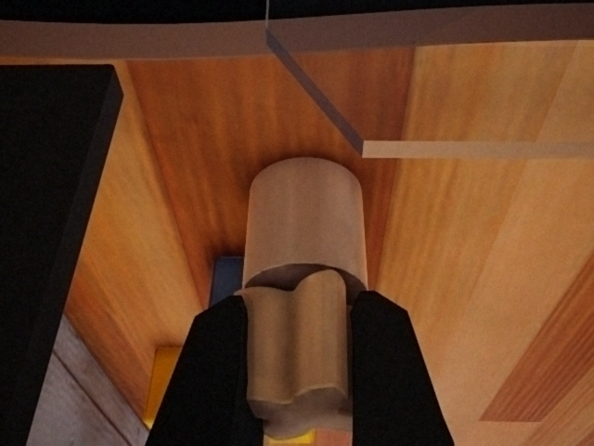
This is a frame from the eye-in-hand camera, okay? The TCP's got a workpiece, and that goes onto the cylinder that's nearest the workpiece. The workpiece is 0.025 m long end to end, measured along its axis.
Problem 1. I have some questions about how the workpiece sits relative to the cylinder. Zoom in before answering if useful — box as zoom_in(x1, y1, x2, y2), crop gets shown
zoom_in(140, 156, 430, 446)
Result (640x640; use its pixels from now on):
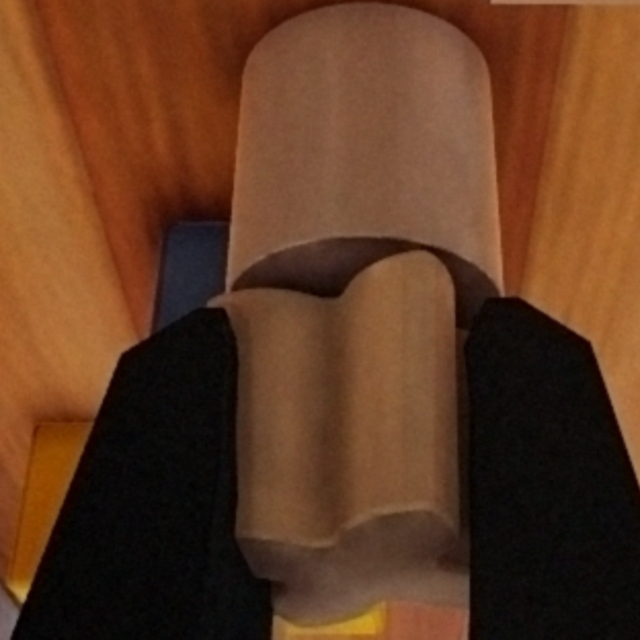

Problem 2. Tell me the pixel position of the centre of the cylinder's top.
[364, 312]

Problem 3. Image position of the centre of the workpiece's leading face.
[363, 330]

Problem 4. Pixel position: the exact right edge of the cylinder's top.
[504, 314]

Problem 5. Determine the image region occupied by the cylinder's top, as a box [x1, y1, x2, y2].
[226, 237, 504, 376]

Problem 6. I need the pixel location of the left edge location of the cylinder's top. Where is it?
[223, 311]

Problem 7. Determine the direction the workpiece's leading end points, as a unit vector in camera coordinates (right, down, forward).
[0.03, -0.79, 0.61]

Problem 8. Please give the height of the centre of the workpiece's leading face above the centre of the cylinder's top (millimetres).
2

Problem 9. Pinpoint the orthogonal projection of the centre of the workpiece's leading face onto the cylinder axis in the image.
[363, 334]

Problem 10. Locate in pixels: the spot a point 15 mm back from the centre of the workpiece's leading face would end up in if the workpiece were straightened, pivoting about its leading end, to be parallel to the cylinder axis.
[361, 471]

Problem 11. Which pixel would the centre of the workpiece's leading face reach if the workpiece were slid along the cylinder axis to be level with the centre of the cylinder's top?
[363, 309]

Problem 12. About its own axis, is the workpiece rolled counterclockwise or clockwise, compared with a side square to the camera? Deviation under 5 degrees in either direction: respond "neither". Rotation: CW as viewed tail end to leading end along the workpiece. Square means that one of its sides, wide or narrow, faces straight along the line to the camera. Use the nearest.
Counterclockwise

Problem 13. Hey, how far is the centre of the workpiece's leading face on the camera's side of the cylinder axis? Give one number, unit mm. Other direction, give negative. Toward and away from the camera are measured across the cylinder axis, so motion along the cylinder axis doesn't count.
1

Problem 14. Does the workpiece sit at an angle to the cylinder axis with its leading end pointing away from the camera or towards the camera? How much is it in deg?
1 degree away

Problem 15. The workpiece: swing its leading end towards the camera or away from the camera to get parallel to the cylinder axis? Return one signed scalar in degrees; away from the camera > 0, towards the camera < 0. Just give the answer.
-1
